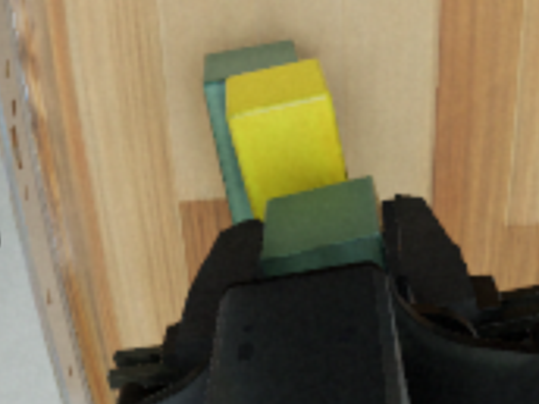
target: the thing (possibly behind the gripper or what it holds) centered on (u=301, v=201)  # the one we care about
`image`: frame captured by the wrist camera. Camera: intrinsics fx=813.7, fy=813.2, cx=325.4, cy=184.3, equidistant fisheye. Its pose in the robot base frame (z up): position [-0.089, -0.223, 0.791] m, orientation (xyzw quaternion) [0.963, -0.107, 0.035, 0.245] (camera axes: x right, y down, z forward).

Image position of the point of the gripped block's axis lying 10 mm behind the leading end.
(332, 252)

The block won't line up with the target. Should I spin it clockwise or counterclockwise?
Spin it 3.5° clockwise.

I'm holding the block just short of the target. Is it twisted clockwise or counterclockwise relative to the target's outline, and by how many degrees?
Counterclockwise, 3.5 degrees.

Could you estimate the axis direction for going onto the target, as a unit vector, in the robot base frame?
[0.00, 0.00, -1.00]

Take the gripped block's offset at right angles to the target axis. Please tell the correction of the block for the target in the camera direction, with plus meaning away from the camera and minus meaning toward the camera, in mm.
-6.7 mm

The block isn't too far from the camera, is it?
Yes, it is.

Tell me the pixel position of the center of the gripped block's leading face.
(331, 232)

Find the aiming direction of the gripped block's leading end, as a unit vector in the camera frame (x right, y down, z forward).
[-0.01, -0.47, 0.88]

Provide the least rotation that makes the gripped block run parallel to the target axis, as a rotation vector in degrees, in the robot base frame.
[1, 6, 0]

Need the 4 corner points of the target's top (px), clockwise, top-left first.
(224, 115), (331, 90), (369, 277), (275, 298)

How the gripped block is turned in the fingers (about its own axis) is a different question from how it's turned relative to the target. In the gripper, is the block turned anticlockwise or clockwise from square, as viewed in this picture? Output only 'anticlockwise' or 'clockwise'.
anticlockwise

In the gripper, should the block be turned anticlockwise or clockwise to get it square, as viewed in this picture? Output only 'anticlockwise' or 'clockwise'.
clockwise

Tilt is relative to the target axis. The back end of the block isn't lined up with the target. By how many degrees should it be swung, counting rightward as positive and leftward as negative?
+6.1°

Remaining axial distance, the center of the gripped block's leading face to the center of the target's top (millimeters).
8.1 mm

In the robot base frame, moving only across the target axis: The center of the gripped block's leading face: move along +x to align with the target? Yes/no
No

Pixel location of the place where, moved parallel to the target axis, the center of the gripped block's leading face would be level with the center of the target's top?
(328, 217)

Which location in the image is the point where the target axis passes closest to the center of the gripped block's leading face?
(304, 216)

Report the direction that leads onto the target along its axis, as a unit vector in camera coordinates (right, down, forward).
[-0.12, -0.46, 0.88]

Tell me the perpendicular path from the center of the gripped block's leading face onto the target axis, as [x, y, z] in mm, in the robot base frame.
[-6.2, 6.7, 0.0]

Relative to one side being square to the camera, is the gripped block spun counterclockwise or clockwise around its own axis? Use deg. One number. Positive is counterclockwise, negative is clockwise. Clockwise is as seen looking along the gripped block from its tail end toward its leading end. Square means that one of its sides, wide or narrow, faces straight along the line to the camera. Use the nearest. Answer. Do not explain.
12.5
